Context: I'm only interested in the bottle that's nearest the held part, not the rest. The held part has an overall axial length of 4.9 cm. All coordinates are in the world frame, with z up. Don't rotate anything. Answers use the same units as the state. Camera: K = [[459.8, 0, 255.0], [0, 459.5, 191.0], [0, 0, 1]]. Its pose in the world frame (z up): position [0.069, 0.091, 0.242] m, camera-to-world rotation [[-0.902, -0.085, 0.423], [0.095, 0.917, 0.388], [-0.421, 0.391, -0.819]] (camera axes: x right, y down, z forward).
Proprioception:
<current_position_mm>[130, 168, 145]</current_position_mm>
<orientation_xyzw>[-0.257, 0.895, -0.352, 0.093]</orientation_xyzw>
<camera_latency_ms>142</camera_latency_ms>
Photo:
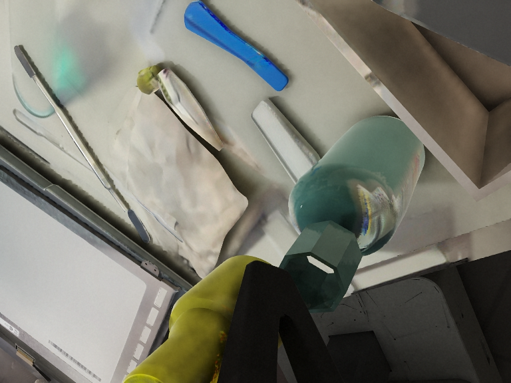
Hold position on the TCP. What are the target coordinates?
[130, 168, 145]
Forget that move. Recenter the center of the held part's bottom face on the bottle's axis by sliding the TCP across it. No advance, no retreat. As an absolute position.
[117, 169, 145]
